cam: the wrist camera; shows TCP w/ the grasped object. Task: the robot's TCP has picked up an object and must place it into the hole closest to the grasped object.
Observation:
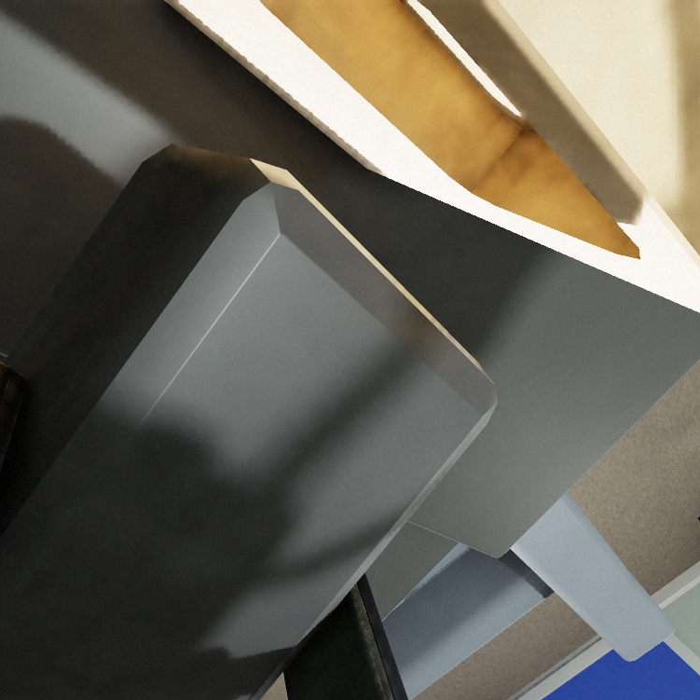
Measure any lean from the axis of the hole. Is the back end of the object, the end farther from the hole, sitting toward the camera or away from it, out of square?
Toward the camera
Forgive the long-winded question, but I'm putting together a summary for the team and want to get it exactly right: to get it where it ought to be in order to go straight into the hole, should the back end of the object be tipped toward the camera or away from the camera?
Away
